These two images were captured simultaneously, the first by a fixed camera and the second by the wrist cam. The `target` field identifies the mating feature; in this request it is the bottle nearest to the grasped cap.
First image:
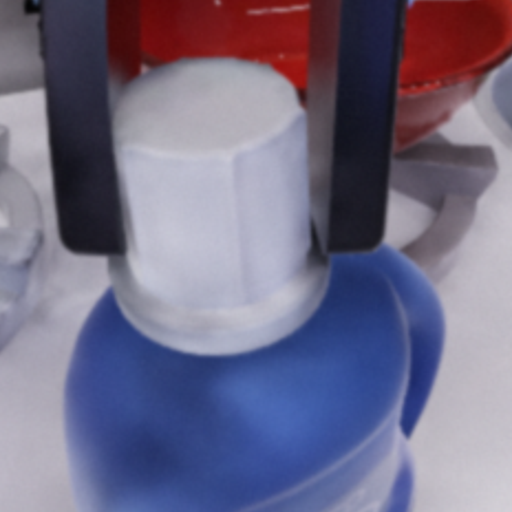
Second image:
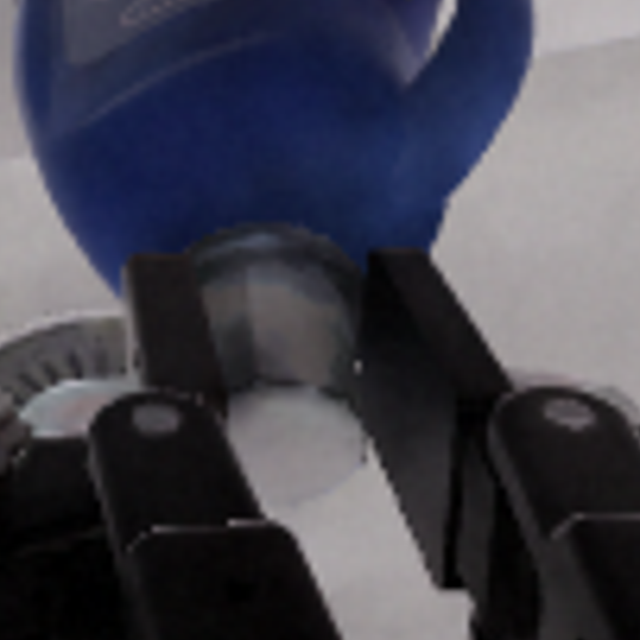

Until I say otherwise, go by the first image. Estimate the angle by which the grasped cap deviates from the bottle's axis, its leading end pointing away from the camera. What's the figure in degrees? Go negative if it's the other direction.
0
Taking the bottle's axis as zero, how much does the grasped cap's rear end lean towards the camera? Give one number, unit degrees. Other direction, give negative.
0
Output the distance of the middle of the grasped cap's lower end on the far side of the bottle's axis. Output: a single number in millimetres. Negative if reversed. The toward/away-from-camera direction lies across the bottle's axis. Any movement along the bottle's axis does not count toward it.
-2.1
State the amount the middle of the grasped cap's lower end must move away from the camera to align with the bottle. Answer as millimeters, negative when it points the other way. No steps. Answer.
2.1
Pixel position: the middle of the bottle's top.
[234, 282]
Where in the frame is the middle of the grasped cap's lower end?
[220, 270]
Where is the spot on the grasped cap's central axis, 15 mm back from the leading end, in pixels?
[209, 171]
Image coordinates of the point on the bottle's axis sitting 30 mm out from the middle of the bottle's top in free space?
[222, 71]
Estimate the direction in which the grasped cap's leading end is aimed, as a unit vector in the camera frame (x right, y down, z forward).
[-0.03, 0.84, 0.54]
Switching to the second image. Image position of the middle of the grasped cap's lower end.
[259, 306]
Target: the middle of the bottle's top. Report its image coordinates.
[269, 269]
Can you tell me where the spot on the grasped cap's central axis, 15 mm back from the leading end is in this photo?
[270, 392]
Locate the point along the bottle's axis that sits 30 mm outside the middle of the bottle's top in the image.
[300, 446]
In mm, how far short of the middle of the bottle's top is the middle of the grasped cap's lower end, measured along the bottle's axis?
4.4 mm
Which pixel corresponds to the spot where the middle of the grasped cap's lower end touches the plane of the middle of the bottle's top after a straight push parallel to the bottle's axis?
[256, 283]
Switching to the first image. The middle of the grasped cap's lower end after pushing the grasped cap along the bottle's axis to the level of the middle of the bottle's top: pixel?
[223, 295]
